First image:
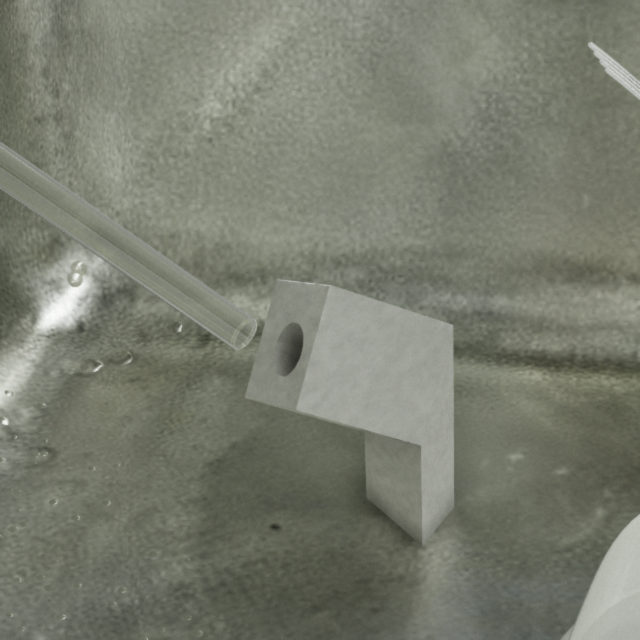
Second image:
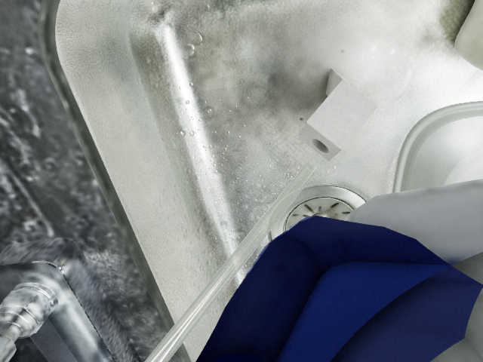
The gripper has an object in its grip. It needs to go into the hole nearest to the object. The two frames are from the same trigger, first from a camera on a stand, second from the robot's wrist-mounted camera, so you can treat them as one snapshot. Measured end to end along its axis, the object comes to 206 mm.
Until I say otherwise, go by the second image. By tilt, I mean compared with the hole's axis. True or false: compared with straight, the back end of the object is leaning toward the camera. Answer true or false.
true
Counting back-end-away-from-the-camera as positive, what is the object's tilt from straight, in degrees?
-16 degrees
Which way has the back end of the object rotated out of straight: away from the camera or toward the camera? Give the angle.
Toward the camera, 16°
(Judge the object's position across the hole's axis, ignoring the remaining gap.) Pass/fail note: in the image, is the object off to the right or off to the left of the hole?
Off to the right
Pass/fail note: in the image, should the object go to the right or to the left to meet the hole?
To the left
